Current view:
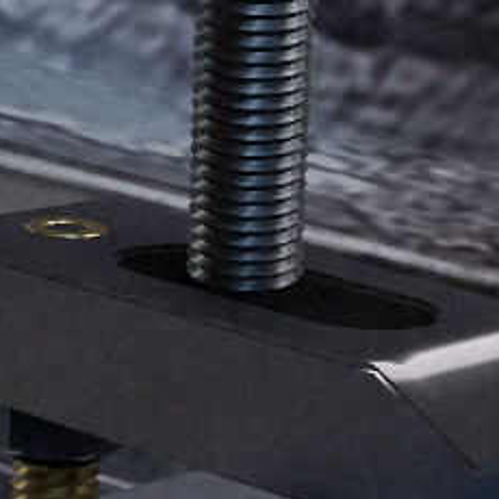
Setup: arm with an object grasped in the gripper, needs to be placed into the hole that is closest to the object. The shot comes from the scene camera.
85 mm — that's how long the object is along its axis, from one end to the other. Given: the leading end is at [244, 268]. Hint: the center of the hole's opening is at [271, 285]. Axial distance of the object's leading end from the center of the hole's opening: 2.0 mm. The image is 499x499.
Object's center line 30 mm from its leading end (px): [253, 43]
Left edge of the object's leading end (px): [185, 265]
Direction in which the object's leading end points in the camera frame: [-0.07, 0.91, 0.41]
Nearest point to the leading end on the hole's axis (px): [272, 269]
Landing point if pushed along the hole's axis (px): [243, 283]

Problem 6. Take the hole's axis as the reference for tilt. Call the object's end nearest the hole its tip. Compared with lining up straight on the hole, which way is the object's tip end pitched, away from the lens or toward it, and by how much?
Away from the lens, 9.0°

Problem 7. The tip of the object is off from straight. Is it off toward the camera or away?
away

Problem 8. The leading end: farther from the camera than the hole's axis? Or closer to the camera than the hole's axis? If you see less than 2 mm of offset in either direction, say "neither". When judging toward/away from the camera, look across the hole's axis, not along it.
neither

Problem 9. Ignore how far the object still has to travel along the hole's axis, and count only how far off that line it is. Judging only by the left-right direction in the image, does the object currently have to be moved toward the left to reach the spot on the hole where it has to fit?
No
